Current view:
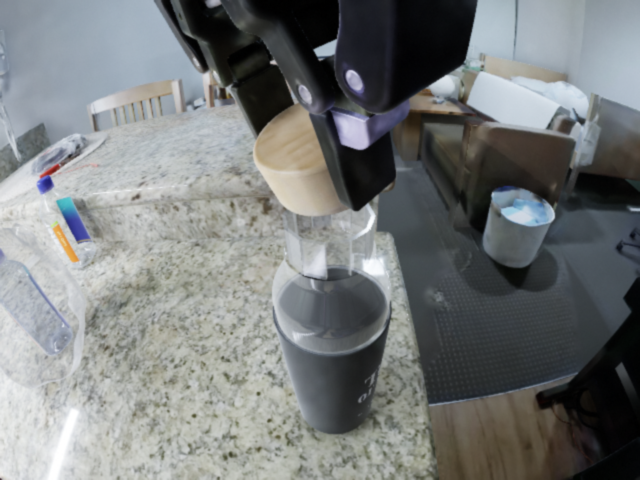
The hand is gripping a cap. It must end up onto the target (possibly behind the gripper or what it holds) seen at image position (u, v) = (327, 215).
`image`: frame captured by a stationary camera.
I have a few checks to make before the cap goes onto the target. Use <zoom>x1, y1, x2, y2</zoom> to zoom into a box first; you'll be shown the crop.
<zoom>230, 80, 430, 280</zoom>
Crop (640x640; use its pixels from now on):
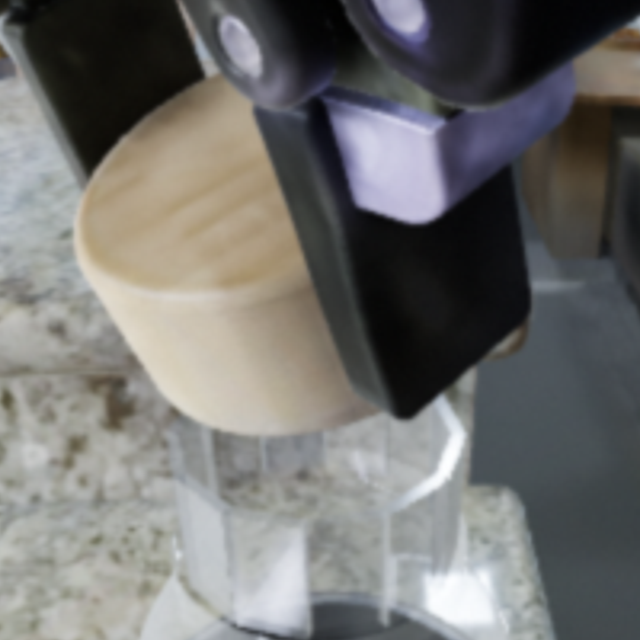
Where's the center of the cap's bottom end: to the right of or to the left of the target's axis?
right
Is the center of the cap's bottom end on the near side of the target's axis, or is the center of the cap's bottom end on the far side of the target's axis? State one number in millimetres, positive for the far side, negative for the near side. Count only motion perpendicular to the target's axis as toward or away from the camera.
-1.9
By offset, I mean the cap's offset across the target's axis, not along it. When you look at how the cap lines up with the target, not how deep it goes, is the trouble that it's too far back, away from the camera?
No
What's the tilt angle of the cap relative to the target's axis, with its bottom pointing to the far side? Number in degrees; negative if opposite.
15.3
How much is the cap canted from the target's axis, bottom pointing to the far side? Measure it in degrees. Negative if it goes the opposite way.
15.3
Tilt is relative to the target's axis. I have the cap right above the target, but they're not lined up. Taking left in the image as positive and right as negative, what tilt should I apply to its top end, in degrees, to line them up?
-16.6°
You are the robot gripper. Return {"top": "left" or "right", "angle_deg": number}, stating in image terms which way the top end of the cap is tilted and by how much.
{"top": "left", "angle_deg": 16.6}
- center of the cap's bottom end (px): (323, 288)
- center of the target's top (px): (313, 432)
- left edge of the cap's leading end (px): (149, 336)
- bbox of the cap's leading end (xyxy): [150, 170, 511, 440]
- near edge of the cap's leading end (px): (346, 429)
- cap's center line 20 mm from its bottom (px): (269, 168)
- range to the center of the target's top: 14.2 cm
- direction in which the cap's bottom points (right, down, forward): [0.33, 0.55, 0.76]
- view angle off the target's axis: 55.8°
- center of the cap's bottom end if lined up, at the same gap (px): (306, 283)
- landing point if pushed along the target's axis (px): (328, 439)
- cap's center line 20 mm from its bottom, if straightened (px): (317, 141)
